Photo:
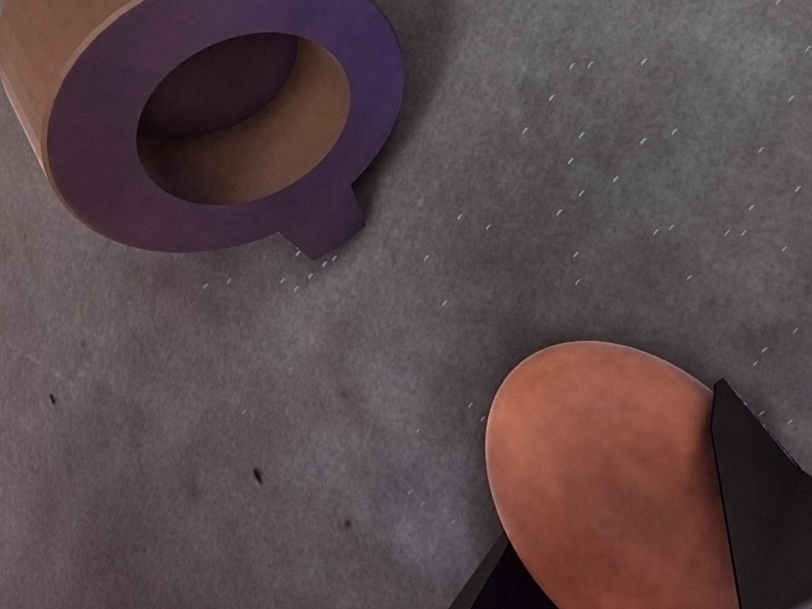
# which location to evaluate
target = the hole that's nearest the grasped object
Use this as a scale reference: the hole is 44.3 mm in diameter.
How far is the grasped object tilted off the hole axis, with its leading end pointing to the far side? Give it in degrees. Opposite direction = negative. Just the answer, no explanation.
-24.4

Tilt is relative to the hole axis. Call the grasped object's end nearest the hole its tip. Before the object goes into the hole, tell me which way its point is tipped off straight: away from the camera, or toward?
Toward

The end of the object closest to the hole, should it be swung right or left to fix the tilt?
It should be swung right.

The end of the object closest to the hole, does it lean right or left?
It leans left.

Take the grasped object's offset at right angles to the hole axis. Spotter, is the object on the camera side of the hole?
No

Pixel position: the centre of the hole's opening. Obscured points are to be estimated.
(253, 124)

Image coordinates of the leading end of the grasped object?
(510, 372)

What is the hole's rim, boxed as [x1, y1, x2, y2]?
[136, 32, 350, 205]

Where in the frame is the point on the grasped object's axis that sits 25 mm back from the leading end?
(616, 472)

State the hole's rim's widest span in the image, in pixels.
224

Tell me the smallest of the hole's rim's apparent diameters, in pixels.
160

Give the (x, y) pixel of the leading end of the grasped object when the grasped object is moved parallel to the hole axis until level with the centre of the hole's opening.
(303, 119)

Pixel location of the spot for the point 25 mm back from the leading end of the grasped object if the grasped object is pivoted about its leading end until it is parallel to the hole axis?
(607, 490)
